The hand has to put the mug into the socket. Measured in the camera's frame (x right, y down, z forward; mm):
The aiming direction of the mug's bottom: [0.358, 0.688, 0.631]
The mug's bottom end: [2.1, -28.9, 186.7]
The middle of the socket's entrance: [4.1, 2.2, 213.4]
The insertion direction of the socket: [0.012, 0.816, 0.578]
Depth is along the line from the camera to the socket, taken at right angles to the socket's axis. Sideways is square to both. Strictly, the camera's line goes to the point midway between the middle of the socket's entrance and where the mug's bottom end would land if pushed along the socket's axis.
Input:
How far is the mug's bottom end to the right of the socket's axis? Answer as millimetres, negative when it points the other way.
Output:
-1.5
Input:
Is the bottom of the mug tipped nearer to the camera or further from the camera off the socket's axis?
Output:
Further
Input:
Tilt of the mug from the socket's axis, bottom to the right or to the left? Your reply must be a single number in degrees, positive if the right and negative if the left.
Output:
20
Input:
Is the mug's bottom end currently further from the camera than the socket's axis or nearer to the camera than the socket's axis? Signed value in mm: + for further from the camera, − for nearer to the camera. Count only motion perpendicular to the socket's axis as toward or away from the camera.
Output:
-3.9
